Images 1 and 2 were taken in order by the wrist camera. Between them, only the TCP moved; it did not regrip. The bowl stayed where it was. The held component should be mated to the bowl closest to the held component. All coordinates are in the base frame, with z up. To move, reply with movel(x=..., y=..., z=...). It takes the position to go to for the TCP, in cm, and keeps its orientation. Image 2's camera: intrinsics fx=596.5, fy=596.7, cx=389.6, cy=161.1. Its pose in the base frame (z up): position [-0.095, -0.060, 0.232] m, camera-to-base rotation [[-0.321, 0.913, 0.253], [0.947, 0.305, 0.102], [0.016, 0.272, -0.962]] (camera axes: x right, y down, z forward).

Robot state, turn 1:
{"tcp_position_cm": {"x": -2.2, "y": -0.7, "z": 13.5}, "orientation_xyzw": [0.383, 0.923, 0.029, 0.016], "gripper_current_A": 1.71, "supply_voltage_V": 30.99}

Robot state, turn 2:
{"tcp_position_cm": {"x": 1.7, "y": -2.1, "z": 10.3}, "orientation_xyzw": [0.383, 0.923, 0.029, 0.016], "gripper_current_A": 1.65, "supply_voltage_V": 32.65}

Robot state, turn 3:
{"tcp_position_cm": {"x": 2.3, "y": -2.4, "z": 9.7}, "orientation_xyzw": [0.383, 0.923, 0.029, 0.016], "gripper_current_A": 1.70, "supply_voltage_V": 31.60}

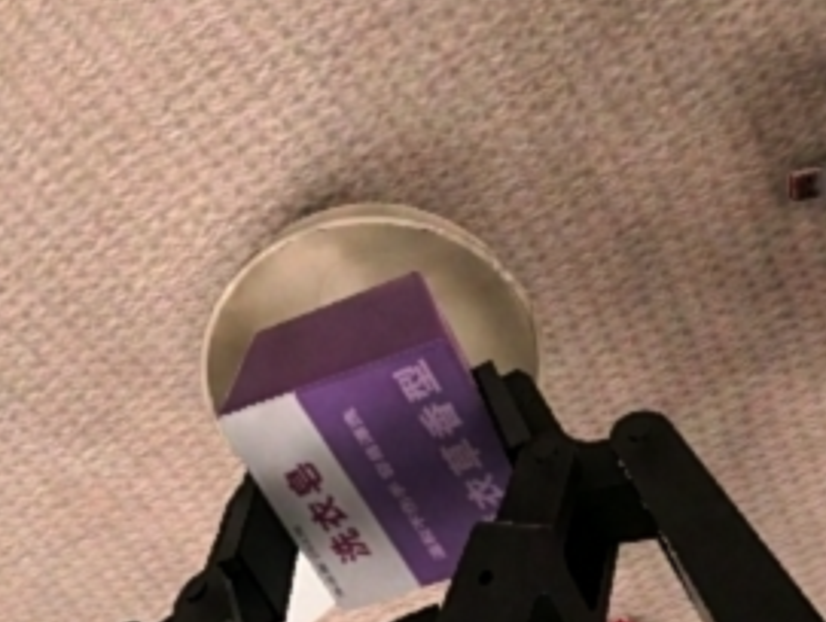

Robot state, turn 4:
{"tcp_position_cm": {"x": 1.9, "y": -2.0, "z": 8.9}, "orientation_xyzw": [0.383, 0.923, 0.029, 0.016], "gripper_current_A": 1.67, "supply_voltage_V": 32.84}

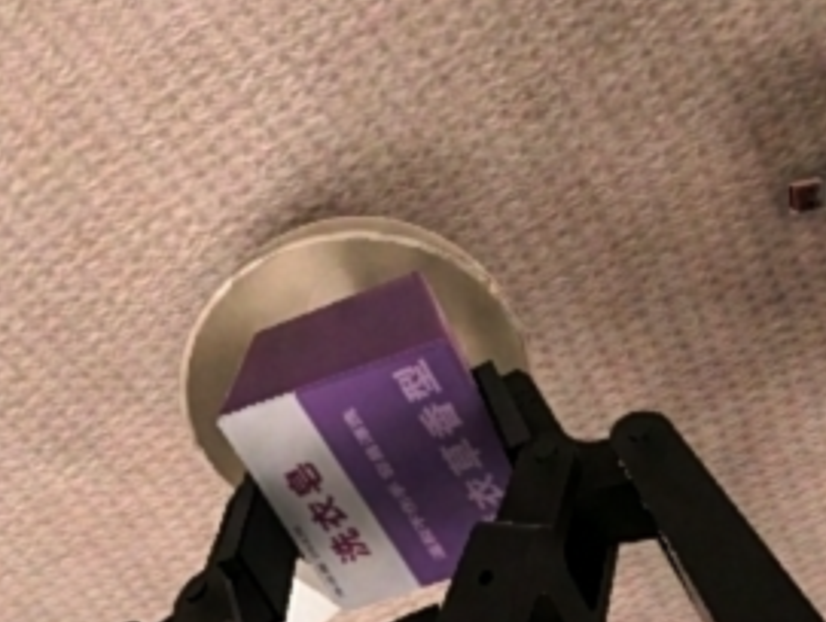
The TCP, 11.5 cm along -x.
movel(x=-9.6, y=-2.0, z=8.9)
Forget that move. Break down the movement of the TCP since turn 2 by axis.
{"x": 0.2, "y": 0.1, "z": -1.4}
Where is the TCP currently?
{"x": 1.9, "y": -2.0, "z": 8.9}
